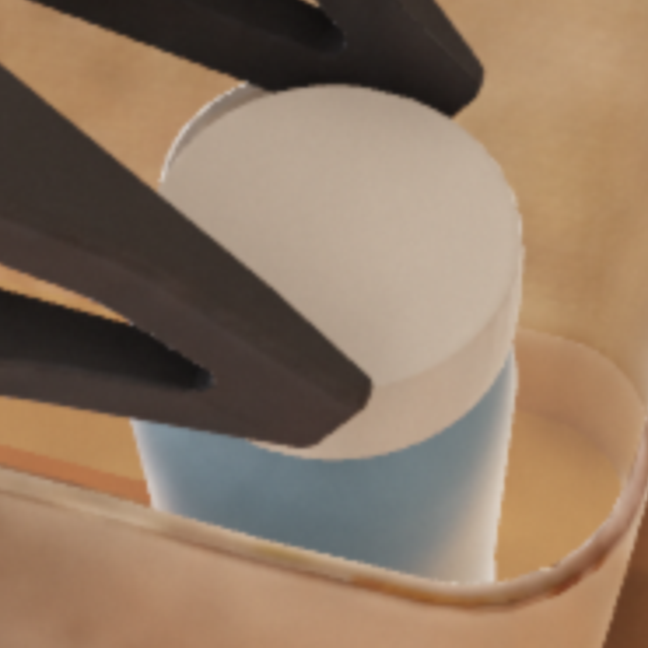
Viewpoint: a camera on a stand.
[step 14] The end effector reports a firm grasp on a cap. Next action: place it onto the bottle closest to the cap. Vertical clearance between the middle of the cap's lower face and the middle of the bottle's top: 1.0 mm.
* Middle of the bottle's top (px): (309, 185)
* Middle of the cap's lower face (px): (335, 303)
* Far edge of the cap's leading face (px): (327, 155)
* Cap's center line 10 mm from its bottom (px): (334, 252)
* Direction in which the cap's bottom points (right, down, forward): [-0.02, 0.50, 0.87]
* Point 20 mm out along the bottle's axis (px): (303, 74)
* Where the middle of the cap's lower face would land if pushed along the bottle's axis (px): (335, 308)
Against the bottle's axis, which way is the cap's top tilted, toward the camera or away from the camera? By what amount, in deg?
1° toward
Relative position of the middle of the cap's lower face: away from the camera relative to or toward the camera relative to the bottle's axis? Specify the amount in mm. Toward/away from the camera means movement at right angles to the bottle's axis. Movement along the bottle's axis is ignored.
17 mm toward
